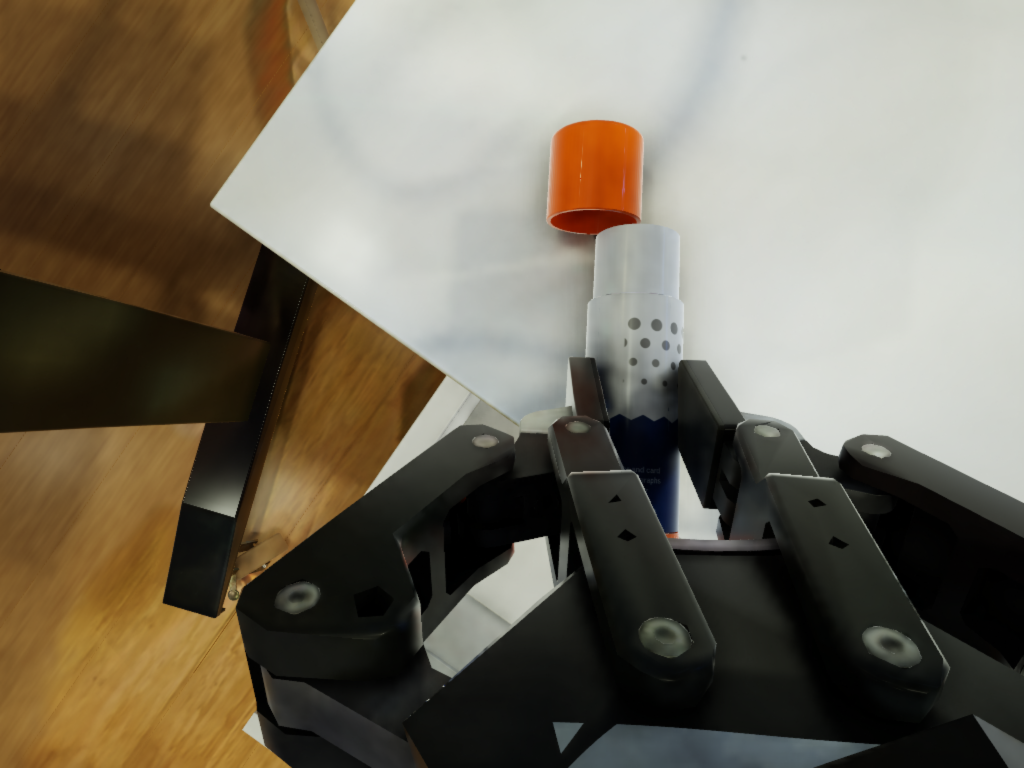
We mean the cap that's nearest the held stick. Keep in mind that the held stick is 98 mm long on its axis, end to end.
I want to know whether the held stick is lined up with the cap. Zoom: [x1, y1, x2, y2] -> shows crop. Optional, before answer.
[470, 150, 880, 560]
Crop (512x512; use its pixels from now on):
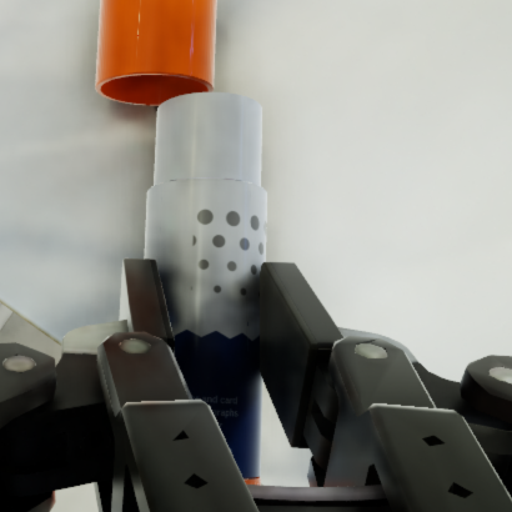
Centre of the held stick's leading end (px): (209, 111)
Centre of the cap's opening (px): (153, 90)
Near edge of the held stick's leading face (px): (211, 91)
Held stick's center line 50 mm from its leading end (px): (201, 330)
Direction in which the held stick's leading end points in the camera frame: [0.06, -0.99, 0.13]
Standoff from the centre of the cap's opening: 0.0048 m
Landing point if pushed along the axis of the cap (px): (210, 90)

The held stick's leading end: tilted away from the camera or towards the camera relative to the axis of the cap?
Away

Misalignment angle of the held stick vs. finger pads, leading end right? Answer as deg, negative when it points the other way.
1
